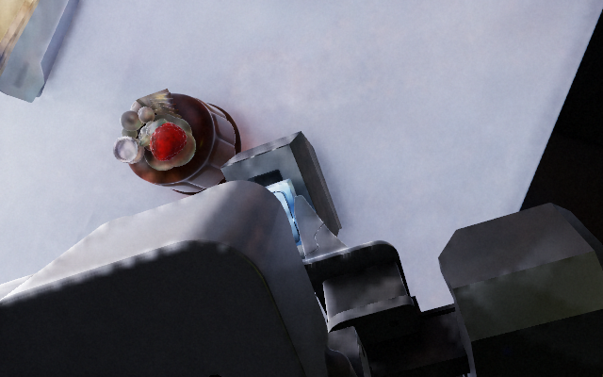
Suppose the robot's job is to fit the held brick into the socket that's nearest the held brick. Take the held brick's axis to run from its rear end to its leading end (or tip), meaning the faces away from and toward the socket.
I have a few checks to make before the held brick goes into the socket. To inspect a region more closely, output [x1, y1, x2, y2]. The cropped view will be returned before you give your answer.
[200, 130, 350, 280]
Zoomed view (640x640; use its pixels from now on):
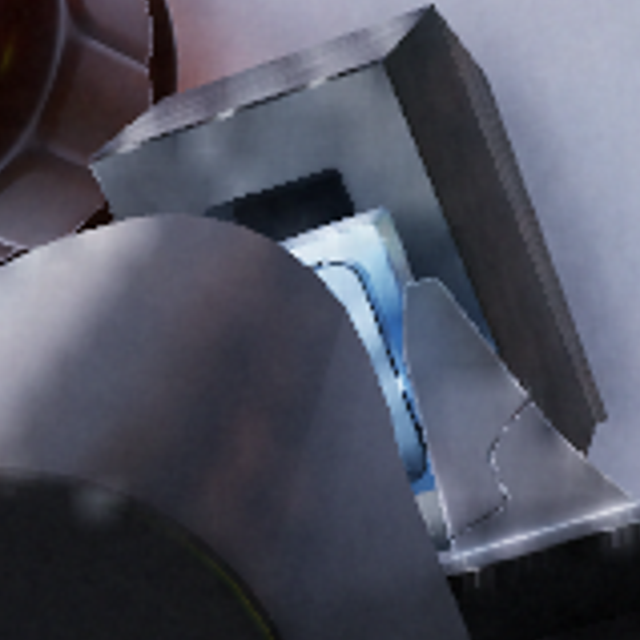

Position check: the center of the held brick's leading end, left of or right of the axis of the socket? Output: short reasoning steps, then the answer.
Leading end at (369, 351), socket at (321, 314)
Gap along the axis ≈ 4.9 mm
Pushed straight in, it lands at (379, 335)
Its miss has a component of 57.1 px right
Scale that way ≈ 8.03 px/mm
Offset = 57.1 / 8.03 = 7.1 mm
=> right

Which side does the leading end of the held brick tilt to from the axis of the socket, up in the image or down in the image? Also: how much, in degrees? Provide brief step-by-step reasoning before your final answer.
Leading end at (369, 351)
10 mm back along its center line: (356, 372)
If it were straight, that would be at (348, 387)
The difference has a component of 15.1 px up in the image
At about 8.01 px/mm, that's 15.1 / 8.01 = 1.9 mm
Its rear end leans asin(1.9 / 10) = 11° that way, so its leading end points down in the image
=> 11 degrees down

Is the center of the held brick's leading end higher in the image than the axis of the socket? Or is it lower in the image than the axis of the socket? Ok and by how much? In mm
2.1 mm lower

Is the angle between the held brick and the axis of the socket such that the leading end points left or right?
left

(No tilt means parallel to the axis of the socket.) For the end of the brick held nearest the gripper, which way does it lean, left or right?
right
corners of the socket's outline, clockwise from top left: (200, 210), (336, 166), (441, 417), (308, 453)
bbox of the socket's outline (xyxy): [200, 166, 441, 453]
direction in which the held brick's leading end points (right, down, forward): [0.11, -0.18, 0.98]
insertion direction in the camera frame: [0.20, -0.36, 0.91]
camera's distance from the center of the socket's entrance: 21.0 cm
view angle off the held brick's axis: 16 degrees
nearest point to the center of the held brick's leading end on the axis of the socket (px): (311, 330)
